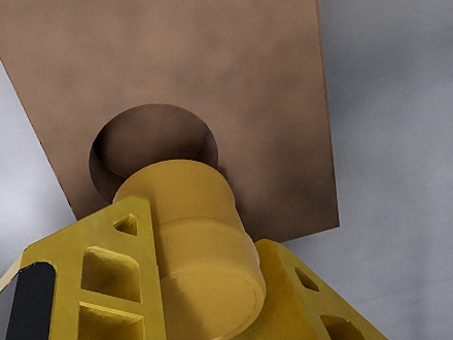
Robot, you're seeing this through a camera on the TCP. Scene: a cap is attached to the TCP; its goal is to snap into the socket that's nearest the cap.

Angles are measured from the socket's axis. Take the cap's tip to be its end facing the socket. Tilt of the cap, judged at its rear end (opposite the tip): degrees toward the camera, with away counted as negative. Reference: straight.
-7.1°
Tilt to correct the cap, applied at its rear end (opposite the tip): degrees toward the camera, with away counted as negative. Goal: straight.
7.1°
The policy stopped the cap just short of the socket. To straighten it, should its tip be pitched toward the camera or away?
Its tip should be pitched away from the camera.
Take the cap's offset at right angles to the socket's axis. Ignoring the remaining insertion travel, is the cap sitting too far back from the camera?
Yes.
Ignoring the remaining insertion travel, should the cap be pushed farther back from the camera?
No.
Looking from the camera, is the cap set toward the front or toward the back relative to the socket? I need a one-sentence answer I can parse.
It is set toward the back.
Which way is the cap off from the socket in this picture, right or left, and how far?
Right, 2.3 mm
